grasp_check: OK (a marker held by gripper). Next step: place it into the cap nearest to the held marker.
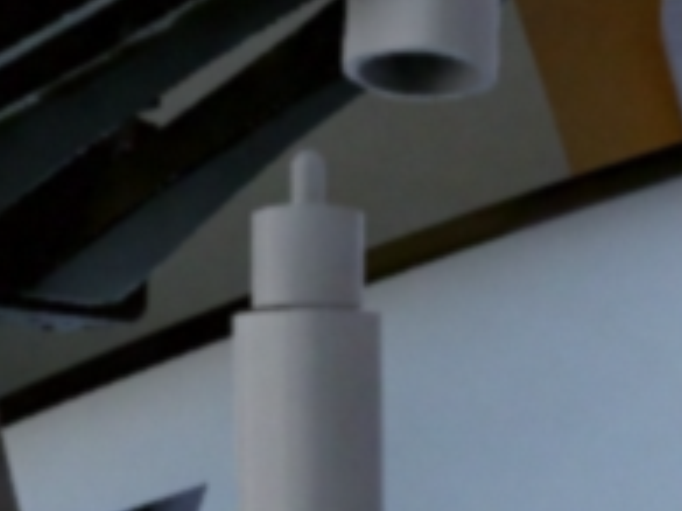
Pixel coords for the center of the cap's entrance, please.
(420, 75)

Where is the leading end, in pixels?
(308, 150)

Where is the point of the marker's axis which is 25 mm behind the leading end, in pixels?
(309, 414)

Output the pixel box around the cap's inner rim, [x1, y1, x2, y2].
[357, 51, 482, 96]

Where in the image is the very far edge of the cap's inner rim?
(415, 95)

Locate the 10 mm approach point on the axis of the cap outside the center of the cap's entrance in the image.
(414, 181)

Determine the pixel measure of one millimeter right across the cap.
11.3

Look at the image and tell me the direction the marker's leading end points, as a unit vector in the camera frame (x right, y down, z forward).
[-0.01, -1.00, -0.08]

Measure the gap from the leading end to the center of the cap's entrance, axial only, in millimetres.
5.8 mm

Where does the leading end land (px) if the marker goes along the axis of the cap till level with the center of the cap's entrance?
(312, 93)

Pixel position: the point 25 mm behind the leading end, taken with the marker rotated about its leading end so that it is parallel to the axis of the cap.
(291, 414)

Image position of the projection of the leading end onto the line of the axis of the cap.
(417, 136)

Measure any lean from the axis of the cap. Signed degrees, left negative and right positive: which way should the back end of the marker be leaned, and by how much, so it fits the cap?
-4°

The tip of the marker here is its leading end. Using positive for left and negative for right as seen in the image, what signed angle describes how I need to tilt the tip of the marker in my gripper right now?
-4°

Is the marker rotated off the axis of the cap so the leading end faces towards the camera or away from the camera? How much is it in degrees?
towards, 1°

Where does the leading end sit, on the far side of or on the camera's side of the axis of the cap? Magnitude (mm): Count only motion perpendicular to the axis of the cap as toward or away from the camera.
far side, 6.7 mm
